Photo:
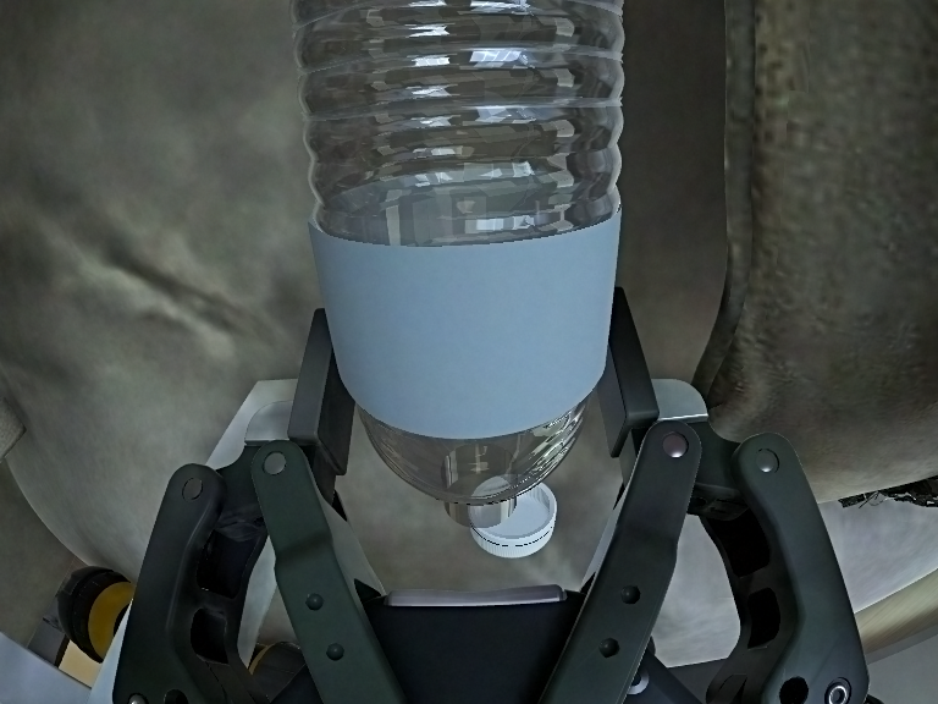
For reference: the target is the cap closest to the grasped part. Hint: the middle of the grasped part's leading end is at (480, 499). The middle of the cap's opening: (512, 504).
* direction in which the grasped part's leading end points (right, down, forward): [0.05, 0.85, 0.53]
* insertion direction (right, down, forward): [0.05, 0.85, 0.53]
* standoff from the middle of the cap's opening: 1.2 mm
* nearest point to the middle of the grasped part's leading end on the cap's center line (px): (512, 502)
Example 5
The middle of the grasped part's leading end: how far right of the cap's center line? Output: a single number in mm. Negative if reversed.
-10.1
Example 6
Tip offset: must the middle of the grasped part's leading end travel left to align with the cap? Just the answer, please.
no
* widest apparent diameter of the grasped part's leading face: 73 px
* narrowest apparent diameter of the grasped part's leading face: 55 px
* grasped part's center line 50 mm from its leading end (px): (473, 369)
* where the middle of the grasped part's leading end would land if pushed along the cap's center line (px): (480, 502)
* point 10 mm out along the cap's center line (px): (512, 483)
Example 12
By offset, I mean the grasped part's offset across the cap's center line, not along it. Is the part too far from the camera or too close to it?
Too far from the camera, by 1.4 mm.
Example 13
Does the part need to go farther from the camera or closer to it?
Closer to the camera, by 1.4 mm.
